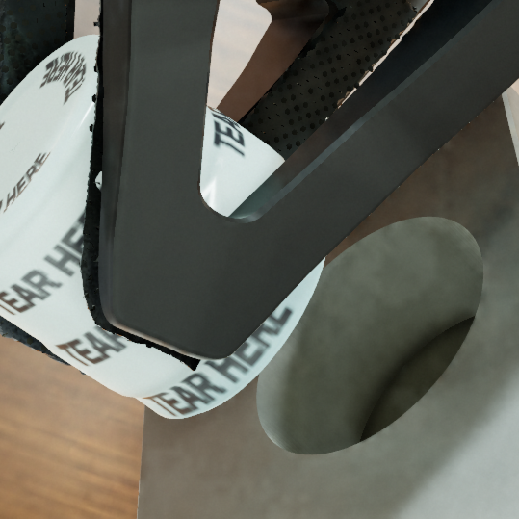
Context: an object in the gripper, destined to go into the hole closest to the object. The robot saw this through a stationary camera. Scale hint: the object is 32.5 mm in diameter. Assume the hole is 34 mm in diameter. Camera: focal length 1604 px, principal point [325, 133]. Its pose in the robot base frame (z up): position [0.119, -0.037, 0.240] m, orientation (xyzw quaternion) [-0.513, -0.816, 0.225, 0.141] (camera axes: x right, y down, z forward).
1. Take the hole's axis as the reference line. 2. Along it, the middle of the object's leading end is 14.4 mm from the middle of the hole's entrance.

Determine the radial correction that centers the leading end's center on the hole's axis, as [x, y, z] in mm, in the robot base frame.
[-5.7, 3.4, 3.3]
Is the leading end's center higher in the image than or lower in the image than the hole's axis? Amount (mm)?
lower, 7.2 mm
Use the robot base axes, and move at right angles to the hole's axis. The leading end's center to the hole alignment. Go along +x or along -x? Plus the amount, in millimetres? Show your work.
Move toward the bottom of the picture ≈ -7.2 mm, along [0.90, -0.31, -0.30]
Move to the far side ≈ -1.9 mm, along [-0.43, -0.65, -0.63]
x: -7.2 × 0.9 + -1.9 × -0.43 = -5.7 mm
Final answer: -x, 5.7 mm
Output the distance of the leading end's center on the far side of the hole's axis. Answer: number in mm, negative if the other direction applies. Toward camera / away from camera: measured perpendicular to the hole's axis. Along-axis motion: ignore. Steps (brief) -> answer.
Leading end at [240, 300], hole at [365, 330]
Gap along the axis ≈ 14.4 mm
Pushed straight in, it lands at [318, 370]
Its miss has a component of 8.7 px to the far side
Scale that way ≈ 4.66 px/mm
Offset = 8.7 / 4.66 = 1.9 mm
Final answer: 1.9
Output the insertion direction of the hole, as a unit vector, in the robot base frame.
[0.00, 0.69, -0.72]
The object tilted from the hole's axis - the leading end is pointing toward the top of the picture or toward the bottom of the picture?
up
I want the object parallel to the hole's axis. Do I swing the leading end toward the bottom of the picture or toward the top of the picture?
down
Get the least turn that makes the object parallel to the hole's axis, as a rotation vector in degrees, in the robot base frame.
[-6, -4, -3]
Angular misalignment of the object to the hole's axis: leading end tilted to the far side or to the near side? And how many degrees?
near side, 3°
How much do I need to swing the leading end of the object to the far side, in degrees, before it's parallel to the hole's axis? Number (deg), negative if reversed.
3
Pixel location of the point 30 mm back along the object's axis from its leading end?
[32, 160]
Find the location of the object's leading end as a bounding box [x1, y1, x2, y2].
[152, 184, 335, 424]
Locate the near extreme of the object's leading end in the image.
[287, 347]
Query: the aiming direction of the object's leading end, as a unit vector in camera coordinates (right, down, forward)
[0.72, 0.55, 0.42]
